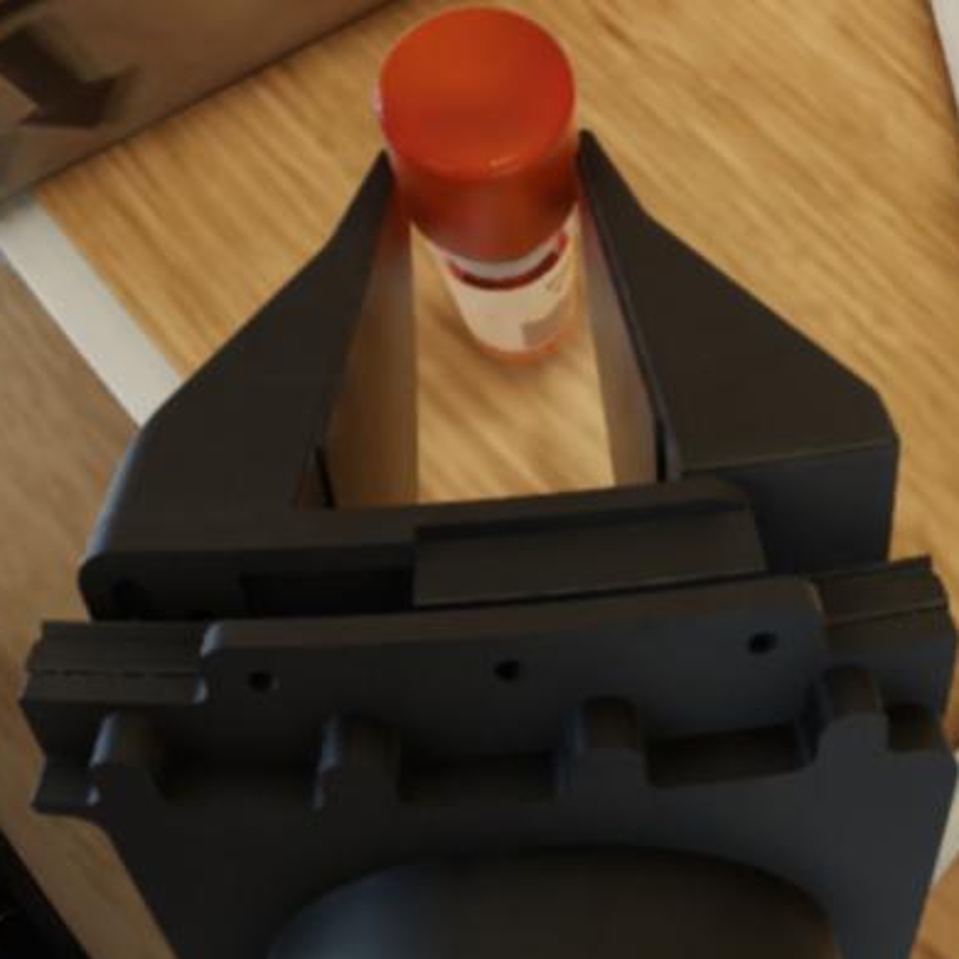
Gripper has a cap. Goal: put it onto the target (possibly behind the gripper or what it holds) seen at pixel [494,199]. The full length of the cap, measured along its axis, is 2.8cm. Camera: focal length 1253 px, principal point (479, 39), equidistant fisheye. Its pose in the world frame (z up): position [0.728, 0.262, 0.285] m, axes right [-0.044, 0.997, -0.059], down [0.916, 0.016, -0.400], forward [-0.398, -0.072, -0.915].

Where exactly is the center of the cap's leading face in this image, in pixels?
(490, 178)
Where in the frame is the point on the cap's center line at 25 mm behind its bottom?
(479, 95)
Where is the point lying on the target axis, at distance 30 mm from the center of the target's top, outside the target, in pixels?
(483, 139)
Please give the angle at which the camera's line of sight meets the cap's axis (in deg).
26°
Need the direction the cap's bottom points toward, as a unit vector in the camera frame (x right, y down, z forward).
[0.06, 0.53, 0.84]
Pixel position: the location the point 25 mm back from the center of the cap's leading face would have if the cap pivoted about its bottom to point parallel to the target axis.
(480, 121)
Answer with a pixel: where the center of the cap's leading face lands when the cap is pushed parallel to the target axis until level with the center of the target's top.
(495, 211)
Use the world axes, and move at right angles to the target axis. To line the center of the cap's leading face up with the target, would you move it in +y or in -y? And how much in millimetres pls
-y, 0.3 mm
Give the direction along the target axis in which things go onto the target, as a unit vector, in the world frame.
[0.00, 0.00, -1.00]
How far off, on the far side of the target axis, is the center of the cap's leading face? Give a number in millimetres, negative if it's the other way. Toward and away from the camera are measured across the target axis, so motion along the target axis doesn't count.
-2.1
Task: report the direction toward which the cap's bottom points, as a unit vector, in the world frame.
[0.15, 0.01, -0.99]
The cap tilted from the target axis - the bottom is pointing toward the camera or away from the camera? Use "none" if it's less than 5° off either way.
toward
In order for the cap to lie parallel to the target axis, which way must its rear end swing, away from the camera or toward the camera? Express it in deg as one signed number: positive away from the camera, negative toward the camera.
-9
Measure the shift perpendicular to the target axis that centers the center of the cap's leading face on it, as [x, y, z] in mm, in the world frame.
[-2.1, -0.3, 0.0]
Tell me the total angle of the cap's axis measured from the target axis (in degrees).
9°
